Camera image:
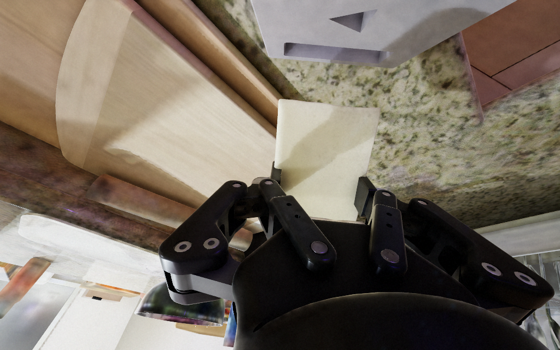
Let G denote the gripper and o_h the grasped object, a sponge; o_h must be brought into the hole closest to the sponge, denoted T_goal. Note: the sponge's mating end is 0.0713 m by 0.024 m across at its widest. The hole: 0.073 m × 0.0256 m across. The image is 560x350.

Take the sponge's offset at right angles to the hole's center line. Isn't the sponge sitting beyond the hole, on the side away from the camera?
No
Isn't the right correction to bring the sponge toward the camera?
No
